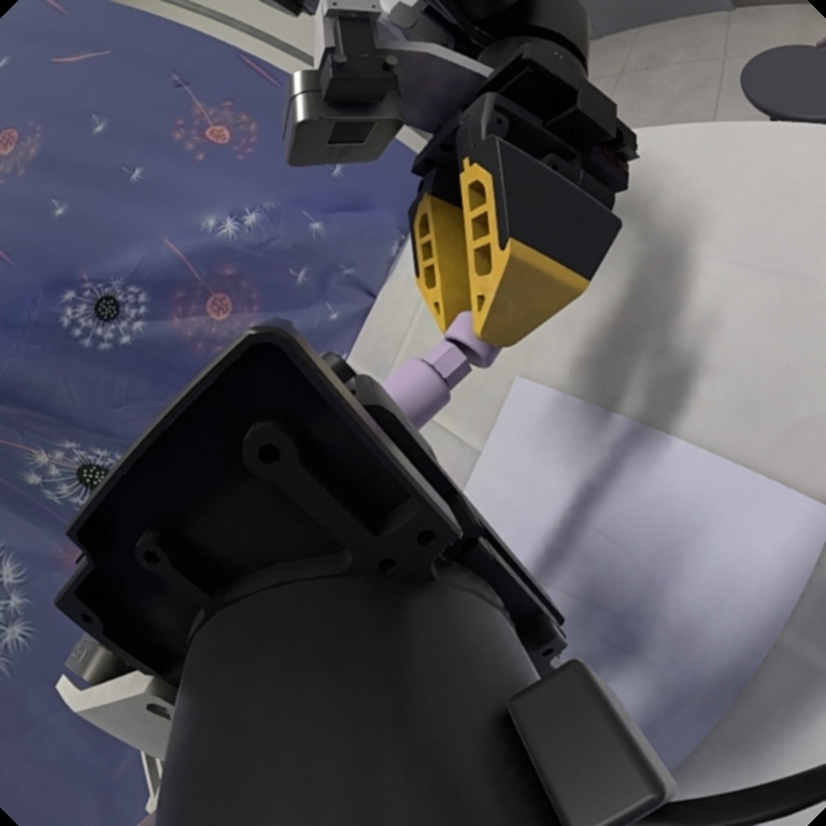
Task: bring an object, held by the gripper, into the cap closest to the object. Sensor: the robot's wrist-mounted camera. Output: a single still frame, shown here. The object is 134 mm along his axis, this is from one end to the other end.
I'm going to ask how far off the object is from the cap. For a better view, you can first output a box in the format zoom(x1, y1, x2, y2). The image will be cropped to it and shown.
zoom(350, 310, 500, 460)
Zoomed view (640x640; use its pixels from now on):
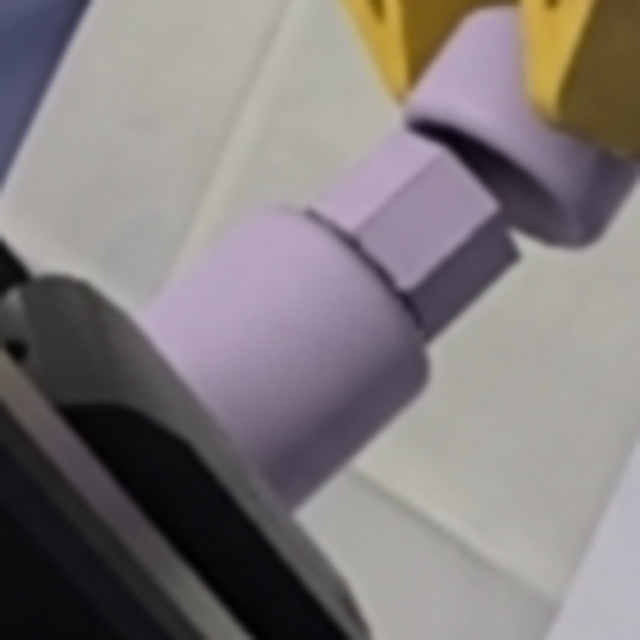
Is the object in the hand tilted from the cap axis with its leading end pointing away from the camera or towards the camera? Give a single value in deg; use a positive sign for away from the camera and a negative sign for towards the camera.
+5
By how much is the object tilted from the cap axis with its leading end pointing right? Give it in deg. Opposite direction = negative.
+12
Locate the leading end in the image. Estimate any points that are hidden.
[452, 201]
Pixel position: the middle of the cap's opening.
[493, 184]
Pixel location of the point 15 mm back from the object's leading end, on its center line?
[331, 310]
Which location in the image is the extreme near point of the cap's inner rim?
[512, 159]
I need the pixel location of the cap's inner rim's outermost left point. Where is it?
[409, 125]
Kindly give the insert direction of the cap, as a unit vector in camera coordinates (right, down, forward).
[0.58, -0.81, 0.09]
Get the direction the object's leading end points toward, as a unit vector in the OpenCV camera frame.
[0.72, -0.67, 0.18]
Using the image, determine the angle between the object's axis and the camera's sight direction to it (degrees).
70
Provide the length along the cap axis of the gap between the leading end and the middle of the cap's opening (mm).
3.7
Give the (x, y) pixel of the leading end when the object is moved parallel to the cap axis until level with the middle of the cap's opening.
[475, 168]
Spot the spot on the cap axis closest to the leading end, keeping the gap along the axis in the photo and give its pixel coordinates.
[470, 216]
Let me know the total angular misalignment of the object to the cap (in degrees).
13
